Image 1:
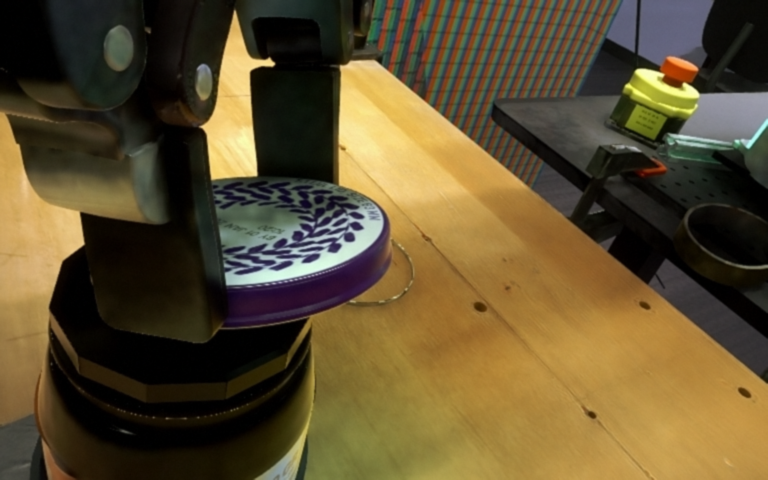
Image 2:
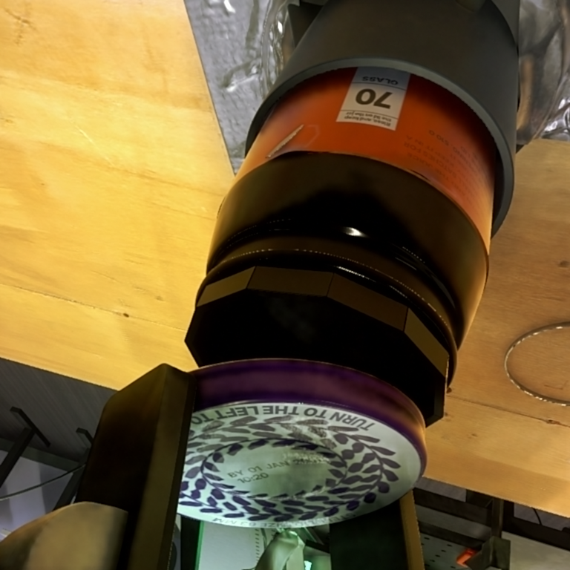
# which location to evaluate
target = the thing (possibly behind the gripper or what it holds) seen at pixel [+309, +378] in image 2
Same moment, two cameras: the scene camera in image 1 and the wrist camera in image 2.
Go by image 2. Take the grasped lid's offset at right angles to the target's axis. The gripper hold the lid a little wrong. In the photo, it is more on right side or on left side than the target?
Left side
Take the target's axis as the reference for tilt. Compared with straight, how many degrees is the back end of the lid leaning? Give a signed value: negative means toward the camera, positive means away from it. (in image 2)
-5°
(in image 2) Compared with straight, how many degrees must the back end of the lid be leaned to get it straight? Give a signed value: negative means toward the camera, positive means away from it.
+5°
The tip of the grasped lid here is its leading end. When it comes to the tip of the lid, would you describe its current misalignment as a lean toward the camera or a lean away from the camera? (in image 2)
Away
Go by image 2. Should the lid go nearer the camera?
Yes
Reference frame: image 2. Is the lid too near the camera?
No
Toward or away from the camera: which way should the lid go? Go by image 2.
Toward the camera
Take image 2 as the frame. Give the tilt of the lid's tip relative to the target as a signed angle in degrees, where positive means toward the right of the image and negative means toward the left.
-17°
